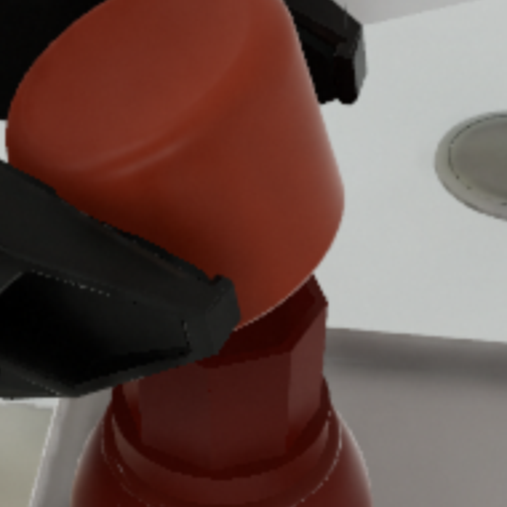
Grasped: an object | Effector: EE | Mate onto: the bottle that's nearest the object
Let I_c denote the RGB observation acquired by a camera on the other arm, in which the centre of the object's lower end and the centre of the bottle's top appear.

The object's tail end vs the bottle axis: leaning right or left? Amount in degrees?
left, 20.9°
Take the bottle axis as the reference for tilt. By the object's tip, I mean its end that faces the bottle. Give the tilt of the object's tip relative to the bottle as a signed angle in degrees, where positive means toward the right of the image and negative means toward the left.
+20.9°
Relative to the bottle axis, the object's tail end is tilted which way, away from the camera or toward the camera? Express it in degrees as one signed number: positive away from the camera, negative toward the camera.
-1.5
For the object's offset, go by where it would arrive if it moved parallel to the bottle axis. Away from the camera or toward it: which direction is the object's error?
Toward the camera.
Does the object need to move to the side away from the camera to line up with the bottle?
Yes
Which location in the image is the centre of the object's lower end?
(212, 242)
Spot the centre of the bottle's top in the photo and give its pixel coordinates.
(221, 295)
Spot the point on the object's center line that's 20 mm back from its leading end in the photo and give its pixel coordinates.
(135, 65)
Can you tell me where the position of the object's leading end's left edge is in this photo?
(88, 285)
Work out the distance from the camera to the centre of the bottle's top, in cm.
15.0 cm
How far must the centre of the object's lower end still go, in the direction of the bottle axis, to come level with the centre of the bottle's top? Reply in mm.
7.7 mm
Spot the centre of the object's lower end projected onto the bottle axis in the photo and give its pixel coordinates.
(221, 233)
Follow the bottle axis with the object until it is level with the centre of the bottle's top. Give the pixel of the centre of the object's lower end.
(213, 304)
